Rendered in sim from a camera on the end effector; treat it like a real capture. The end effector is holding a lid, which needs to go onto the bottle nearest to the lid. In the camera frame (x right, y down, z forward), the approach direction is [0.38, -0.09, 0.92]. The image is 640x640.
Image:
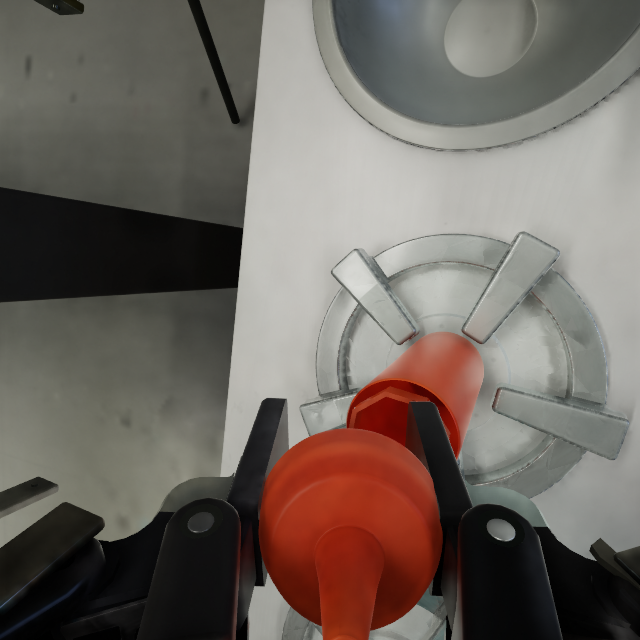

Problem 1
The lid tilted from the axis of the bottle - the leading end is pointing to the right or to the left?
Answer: Left
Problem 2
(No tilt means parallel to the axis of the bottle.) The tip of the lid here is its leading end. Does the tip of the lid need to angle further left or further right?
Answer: Further right
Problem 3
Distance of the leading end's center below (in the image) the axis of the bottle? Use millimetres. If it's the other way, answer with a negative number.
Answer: 0.2
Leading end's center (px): (349, 515)
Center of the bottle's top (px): (393, 442)
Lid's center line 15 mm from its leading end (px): (351, 562)
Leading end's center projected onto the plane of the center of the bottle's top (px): (395, 443)
